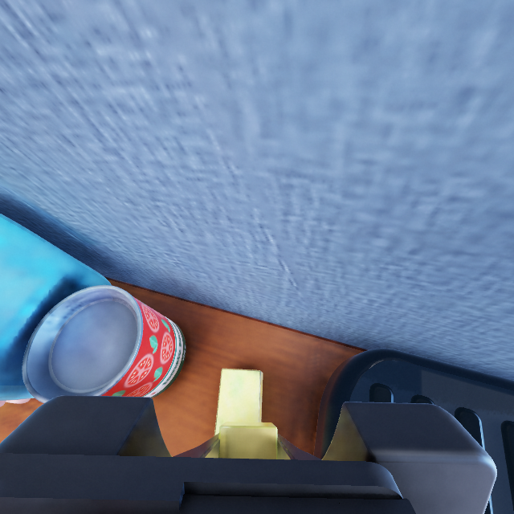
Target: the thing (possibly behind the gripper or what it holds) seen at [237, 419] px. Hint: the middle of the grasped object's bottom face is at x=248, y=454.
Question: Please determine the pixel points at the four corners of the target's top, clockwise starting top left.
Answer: x=221, y=367, x=261, y=370, x=257, y=482, x=209, y=478

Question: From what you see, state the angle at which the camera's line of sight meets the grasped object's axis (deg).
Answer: 8

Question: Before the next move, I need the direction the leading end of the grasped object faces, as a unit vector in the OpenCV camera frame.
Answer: [-0.02, 0.52, 0.85]

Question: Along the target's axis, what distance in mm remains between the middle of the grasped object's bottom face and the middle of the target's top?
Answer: Unclear when looking along the axis: roughly 9 to 29 mm. A look from the side would settle it.

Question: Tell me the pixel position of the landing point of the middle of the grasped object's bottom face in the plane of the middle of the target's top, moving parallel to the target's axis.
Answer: x=251, y=447

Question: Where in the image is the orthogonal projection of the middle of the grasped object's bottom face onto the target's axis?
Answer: x=233, y=423

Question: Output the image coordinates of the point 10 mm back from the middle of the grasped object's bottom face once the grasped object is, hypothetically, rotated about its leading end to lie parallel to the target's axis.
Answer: x=246, y=459

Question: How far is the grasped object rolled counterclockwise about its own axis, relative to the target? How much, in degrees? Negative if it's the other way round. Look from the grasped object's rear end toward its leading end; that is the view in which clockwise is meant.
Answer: 3

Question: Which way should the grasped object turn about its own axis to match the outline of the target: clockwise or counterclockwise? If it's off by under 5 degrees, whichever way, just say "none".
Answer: none

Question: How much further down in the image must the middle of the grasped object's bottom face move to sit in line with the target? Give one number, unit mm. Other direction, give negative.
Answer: -14.7

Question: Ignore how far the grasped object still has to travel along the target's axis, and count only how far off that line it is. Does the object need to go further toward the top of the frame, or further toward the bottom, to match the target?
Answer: Further toward the top
